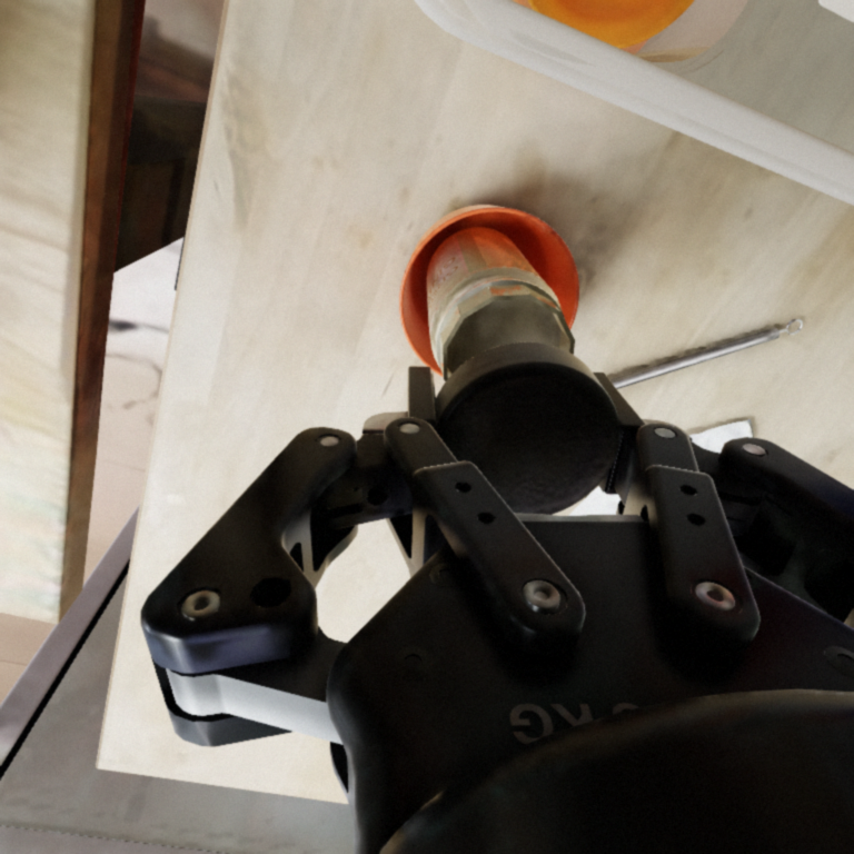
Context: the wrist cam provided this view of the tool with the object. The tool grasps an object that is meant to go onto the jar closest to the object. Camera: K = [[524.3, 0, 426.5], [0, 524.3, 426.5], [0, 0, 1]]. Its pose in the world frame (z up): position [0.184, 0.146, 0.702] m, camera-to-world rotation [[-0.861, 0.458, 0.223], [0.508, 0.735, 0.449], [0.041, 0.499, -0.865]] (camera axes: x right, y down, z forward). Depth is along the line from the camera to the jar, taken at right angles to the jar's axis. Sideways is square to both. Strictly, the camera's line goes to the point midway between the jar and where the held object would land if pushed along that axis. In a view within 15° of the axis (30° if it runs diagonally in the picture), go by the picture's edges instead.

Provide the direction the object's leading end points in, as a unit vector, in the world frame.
[-0.01, 0.01, -1.00]

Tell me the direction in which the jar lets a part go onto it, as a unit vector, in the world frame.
[0.00, 0.00, -1.00]

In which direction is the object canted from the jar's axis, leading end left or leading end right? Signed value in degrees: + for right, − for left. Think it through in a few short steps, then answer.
Leading end at (516, 422)
10 mm back along its center line: (523, 440)
If it were straight, that would be at (523, 440)
The difference has a component of 0.5 px left
At about 3.82 px/mm, that's 0.5 / 3.82 = 0.1 mm
Its rear end leans asin(0.1 / 10) = 1° that way, so its leading end points right
Answer: 1

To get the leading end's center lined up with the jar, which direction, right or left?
Right

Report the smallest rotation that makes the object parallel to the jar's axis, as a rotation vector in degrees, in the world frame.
[0, -1, 0]

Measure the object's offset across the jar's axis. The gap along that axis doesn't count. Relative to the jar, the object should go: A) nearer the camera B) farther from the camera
A

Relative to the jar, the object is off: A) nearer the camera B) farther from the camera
B

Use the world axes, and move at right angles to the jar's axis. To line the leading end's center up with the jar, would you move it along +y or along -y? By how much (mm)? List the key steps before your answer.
Move right ≈ 4.9 mm, along [-0.99, 0.10, 0.00]
Move to the far side ≈ -6.1 mm, along [0.10, 0.99, 0.00]
y: 4.9 × 0.1 + -6.1 × 0.99 = -5.5 mm
Answer: -y, 5.5 mm

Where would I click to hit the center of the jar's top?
(508, 359)

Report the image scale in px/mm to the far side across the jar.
2.8

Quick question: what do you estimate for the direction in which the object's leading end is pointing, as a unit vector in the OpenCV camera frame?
[-0.03, -0.50, 0.86]

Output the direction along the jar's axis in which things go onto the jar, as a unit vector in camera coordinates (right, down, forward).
[-0.04, -0.50, 0.87]

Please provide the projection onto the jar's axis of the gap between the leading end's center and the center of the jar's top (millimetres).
26.9 mm

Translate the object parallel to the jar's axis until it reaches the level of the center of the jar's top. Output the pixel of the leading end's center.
(500, 381)

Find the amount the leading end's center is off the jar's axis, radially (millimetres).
7.8 mm
